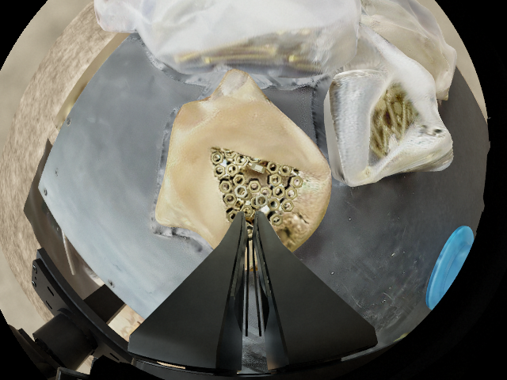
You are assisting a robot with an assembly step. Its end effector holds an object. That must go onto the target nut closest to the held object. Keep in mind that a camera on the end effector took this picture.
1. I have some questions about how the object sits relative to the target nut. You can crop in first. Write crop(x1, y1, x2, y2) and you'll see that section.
crop(200, 170, 300, 270)
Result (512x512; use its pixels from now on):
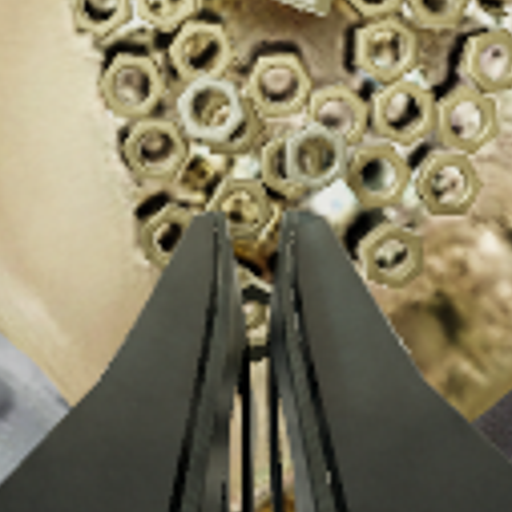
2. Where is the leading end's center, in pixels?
(253, 316)
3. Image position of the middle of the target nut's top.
(240, 211)
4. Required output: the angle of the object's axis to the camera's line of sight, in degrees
14.9°
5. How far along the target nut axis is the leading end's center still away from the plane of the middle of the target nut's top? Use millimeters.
Can't tell exactly when looking along the axis: about 17 to 31 mm. A look from the side would help.
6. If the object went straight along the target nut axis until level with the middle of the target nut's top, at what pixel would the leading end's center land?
(252, 275)
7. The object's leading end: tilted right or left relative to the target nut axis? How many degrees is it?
Hard to tell from this view: somewhere between 26.0° left and 7.0° right. A closer look or another angle would help.
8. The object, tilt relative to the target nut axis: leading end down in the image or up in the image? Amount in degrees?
Hard to tell from this view: somewhere between 12.0° up and 20.0° down. A closer look or another angle would help.
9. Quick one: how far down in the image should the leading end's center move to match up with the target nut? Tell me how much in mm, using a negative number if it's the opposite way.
-8.4
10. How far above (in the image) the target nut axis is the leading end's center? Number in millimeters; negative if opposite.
-8.4
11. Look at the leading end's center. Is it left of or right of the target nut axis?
Right
